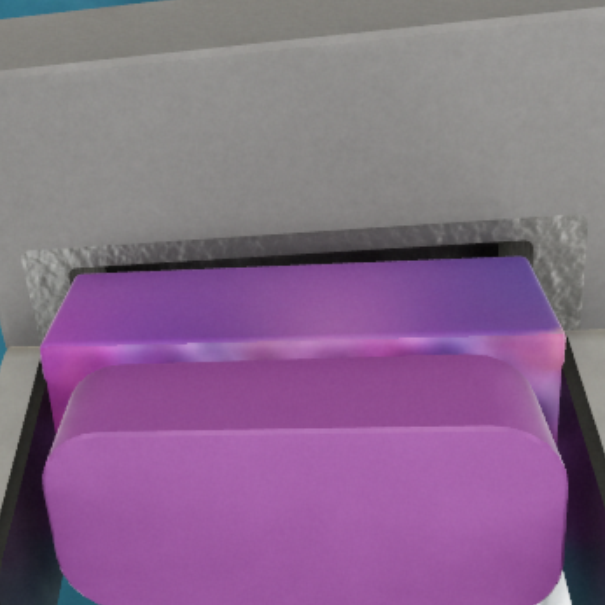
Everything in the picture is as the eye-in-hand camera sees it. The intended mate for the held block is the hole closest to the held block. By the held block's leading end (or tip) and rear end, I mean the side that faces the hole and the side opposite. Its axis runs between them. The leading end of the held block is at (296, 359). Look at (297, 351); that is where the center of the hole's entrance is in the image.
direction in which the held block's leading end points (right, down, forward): [0.15, -0.39, 0.91]
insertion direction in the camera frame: [0.14, -0.47, 0.87]
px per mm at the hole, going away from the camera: 5.7
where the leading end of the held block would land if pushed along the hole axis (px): (296, 349)
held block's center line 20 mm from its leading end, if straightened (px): (299, 452)
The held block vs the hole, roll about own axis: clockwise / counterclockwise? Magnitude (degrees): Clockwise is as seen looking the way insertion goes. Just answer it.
1 degree clockwise
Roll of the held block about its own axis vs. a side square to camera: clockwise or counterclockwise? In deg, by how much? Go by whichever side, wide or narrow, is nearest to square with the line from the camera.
1 degree counterclockwise
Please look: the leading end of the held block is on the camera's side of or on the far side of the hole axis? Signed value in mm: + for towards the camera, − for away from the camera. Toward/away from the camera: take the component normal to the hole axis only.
0.4
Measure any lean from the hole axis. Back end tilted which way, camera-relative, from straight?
Toward the camera.
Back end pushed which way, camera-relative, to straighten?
Away from the camera.
